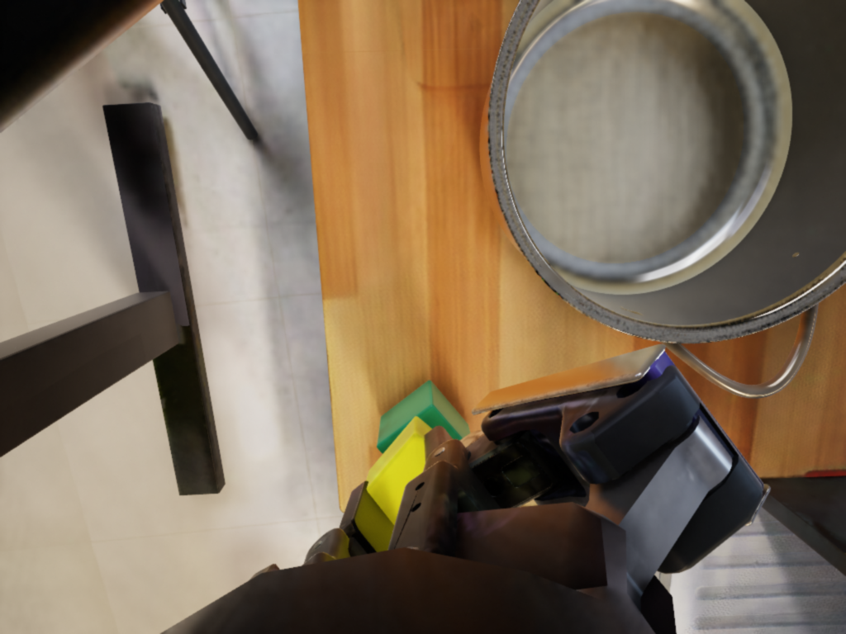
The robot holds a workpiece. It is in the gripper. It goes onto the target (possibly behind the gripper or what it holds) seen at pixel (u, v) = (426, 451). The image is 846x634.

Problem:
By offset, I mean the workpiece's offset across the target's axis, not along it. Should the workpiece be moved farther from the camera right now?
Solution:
No
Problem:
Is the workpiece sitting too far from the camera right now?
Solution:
Yes
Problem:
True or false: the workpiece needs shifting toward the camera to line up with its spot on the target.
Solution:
True
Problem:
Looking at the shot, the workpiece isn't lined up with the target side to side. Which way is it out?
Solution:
Left
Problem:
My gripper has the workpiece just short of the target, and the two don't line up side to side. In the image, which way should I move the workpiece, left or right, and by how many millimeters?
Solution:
Right, 3 mm
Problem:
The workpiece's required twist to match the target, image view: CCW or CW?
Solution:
CW
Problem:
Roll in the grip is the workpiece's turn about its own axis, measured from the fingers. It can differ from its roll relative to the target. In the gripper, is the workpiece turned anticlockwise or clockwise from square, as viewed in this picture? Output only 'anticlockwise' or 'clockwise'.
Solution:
anticlockwise
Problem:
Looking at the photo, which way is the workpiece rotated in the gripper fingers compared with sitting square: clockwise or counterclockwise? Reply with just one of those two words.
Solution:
counterclockwise
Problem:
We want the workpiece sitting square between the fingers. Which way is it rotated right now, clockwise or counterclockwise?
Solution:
Right now it's rotated counterclockwise, by 12°.
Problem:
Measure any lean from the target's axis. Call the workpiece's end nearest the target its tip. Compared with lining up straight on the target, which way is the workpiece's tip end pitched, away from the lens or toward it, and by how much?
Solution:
Away from the lens, 13°
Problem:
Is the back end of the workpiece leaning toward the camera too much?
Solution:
Yes
